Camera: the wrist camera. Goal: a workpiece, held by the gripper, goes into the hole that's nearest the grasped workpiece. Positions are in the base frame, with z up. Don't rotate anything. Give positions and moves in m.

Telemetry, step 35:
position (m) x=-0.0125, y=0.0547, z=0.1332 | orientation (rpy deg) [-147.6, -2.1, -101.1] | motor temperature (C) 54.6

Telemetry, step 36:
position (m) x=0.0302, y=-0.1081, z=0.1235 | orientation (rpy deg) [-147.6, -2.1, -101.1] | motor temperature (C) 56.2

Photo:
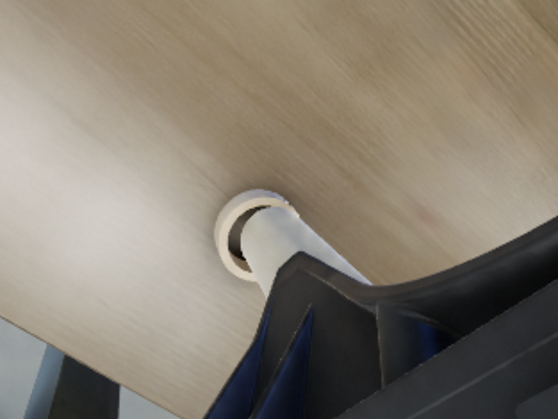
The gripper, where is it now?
x=0.0302, y=-0.1081, z=0.1235
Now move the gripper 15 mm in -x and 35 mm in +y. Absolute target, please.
x=0.0152, y=-0.0731, z=0.1235
